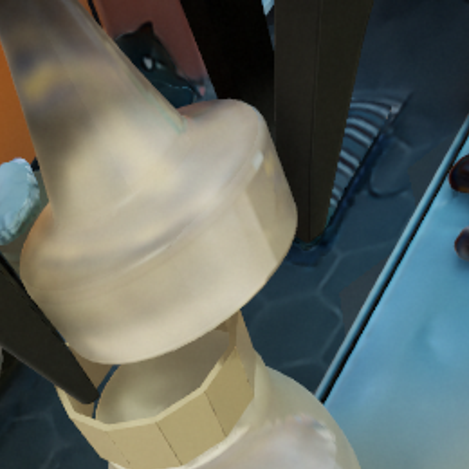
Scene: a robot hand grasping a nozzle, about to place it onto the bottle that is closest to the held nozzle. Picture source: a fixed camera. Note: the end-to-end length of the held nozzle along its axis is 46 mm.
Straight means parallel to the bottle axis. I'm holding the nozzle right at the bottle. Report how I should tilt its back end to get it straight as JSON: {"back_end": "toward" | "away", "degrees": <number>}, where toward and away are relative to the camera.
{"back_end": "toward", "degrees": 10}
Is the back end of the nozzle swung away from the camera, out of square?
Yes
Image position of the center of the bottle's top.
[141, 346]
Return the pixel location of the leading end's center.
[176, 277]
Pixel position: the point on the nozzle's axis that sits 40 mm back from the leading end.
[53, 13]
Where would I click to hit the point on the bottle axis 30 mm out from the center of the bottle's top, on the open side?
[68, 212]
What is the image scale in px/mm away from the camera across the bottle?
3.5
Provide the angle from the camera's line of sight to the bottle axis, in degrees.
50°
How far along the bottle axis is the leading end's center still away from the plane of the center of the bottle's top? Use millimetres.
11 mm
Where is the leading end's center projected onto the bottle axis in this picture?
[118, 304]
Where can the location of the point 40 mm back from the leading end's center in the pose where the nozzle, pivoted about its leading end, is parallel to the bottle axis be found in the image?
[68, 22]
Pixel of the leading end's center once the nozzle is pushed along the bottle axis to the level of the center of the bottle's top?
[195, 323]
